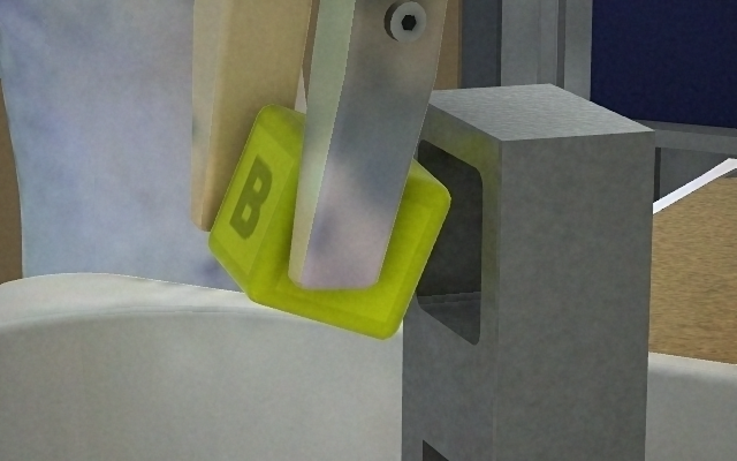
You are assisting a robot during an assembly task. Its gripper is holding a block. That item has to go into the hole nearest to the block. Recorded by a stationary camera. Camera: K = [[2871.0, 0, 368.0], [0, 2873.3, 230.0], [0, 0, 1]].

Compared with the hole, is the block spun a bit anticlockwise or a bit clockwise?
clockwise
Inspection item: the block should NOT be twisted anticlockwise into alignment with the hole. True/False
False
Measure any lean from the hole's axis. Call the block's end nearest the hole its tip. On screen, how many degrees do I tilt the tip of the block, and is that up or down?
20°, up
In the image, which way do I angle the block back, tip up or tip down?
Tip up
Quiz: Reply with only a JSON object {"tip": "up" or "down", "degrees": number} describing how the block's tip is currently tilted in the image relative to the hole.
{"tip": "down", "degrees": 20}
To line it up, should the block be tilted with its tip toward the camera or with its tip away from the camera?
Tilt it 7° with its tip toward the camera.
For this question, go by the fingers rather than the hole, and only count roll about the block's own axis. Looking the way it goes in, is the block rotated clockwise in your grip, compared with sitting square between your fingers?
Yes
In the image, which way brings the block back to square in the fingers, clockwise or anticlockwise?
anticlockwise
